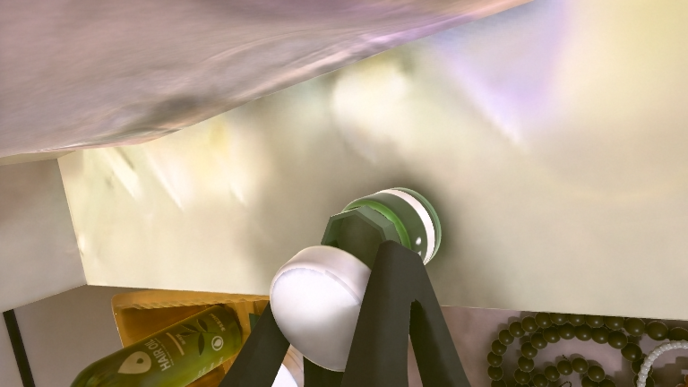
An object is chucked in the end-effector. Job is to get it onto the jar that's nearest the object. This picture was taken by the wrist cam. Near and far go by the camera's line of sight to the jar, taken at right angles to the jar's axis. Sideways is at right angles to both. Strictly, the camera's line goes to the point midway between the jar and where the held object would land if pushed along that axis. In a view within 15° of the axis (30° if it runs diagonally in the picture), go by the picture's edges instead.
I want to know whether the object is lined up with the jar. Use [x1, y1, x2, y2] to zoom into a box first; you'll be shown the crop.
[210, 107, 490, 387]
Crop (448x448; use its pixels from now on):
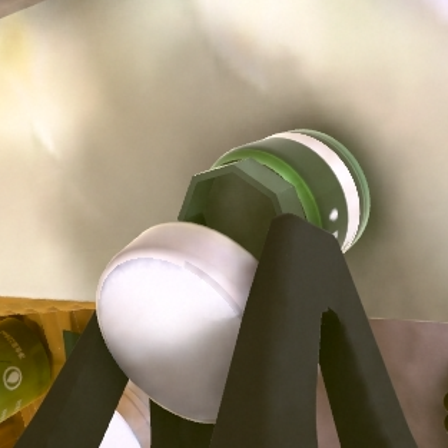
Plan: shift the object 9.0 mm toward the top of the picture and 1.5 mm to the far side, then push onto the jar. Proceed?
Not yet. Swing the object's tail end 10° toward the top of the picture, pivoting on its leading end. Then make that move, and push it straight on.
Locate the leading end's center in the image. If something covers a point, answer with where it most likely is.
(204, 307)
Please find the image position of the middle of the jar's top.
(232, 233)
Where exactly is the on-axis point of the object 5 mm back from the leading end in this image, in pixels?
(188, 324)
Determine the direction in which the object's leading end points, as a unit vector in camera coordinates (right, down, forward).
[0.51, -0.34, 0.79]
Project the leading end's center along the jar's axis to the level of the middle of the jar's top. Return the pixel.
(261, 273)
